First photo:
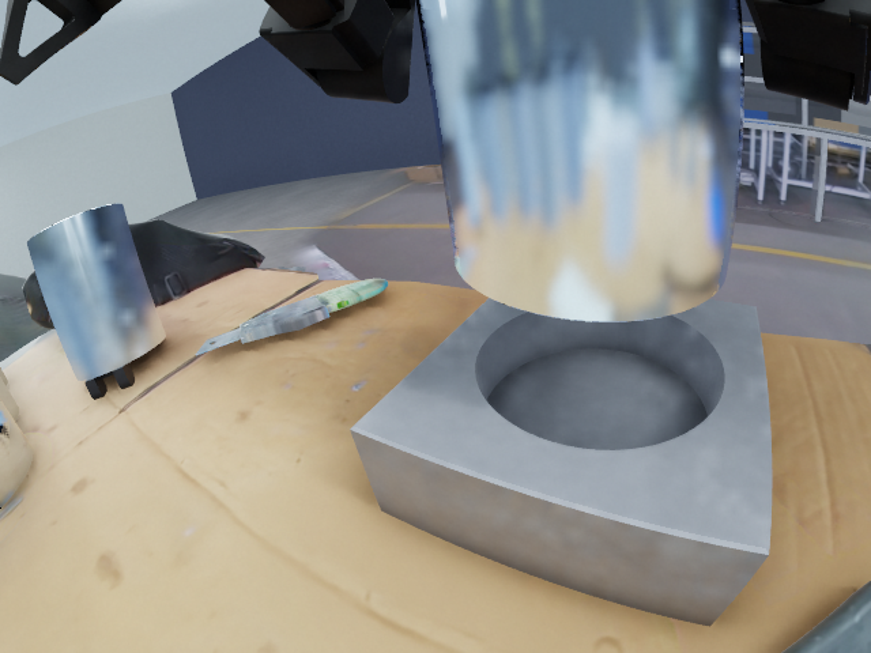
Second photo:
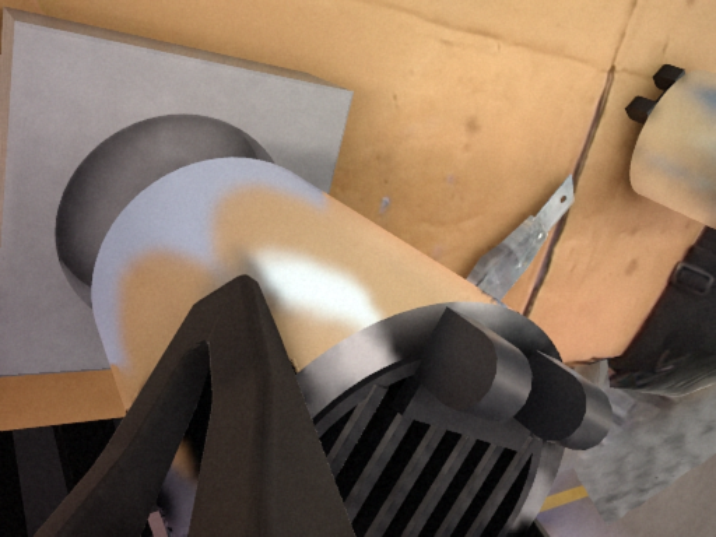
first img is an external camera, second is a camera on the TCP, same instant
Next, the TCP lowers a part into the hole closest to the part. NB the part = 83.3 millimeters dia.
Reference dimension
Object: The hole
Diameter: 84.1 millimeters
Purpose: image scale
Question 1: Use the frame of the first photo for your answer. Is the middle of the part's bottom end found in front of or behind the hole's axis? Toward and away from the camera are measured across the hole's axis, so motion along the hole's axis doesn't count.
behind
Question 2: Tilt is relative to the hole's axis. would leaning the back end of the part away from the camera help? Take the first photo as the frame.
yes
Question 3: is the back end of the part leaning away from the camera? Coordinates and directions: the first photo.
no
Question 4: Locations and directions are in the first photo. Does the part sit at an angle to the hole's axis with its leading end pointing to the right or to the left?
left
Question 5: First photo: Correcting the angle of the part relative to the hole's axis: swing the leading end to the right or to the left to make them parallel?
right
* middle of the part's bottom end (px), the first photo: (591,248)
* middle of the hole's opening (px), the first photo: (601,357)
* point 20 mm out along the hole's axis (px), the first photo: (603,302)
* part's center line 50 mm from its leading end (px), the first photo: (586,79)
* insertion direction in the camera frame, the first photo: [0.15, 0.87, 0.47]
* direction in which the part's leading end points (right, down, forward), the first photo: [0.14, 0.83, 0.53]
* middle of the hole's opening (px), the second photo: (182,230)
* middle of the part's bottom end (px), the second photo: (228,283)
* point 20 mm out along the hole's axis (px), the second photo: (200,252)
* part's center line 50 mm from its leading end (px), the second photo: (288,356)
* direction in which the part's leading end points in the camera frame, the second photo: [-0.48, -0.37, 0.80]
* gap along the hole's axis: 35.8 mm
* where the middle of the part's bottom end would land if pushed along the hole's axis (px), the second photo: (194,241)
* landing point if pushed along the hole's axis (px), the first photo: (589,348)
